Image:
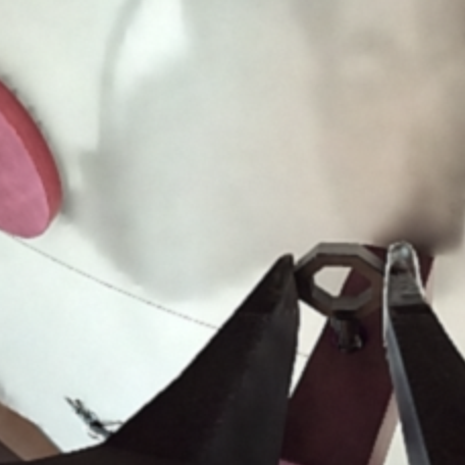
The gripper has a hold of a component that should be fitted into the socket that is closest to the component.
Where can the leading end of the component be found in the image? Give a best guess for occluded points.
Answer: [349, 350]
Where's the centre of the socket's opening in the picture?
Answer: [350, 336]
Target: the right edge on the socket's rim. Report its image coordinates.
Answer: [367, 333]
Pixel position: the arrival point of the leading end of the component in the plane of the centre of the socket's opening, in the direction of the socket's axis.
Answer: [351, 357]
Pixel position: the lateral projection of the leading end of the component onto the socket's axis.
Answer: [348, 328]
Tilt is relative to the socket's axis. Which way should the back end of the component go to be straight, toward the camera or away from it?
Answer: Toward the camera, by 6°.
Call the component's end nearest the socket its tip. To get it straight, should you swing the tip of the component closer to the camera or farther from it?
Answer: farther
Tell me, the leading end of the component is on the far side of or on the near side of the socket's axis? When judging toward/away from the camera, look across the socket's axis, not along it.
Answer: Near side
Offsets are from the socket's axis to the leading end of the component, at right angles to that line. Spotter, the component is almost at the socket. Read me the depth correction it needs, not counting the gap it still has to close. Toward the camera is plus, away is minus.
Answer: -7 mm
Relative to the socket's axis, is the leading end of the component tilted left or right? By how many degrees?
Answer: Left, 2°
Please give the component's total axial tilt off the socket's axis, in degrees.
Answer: 7°
